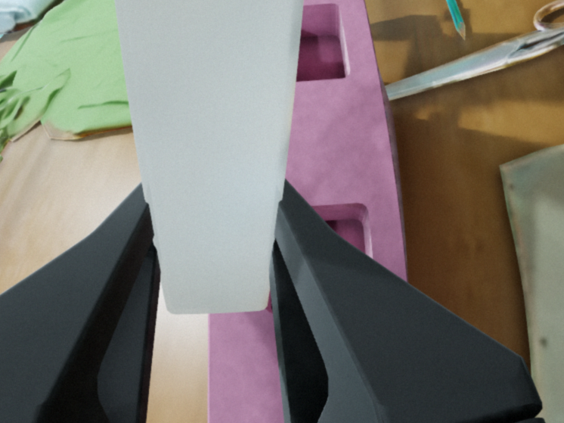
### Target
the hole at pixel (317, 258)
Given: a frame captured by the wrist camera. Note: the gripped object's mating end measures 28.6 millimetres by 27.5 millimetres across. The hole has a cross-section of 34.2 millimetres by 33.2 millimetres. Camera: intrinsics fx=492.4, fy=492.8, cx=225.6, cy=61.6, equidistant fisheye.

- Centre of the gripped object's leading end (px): [214, 272]
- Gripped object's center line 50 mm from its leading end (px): [209, 146]
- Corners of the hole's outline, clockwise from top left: [261, 208], [367, 199], [376, 308], [264, 316]
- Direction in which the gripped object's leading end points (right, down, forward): [0.00, 0.83, 0.56]
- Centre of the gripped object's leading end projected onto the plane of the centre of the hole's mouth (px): [221, 276]
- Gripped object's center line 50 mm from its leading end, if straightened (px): [159, 236]
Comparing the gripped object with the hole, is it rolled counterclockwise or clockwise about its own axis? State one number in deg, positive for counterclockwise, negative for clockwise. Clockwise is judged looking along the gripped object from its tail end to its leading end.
+7.1
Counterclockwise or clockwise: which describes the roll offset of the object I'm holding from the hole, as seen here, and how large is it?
Counterclockwise, 7.1°.
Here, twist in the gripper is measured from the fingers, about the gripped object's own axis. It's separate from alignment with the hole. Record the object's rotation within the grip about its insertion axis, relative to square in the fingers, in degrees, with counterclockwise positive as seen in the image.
+4.2°
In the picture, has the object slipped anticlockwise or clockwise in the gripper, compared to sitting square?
anticlockwise
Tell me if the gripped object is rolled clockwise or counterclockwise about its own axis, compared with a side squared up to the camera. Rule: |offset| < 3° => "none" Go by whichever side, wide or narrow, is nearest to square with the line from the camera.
none
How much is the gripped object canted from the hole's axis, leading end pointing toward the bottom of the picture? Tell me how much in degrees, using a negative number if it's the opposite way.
+24.1
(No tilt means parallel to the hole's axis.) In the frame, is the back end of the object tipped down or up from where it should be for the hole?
up
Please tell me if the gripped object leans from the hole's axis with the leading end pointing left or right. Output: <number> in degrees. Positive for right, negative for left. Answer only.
-9.6
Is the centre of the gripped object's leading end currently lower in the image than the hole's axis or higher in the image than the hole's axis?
Lower
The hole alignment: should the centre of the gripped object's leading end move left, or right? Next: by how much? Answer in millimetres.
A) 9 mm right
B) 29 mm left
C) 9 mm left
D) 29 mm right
D
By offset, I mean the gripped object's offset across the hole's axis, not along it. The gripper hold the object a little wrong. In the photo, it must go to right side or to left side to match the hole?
Right side
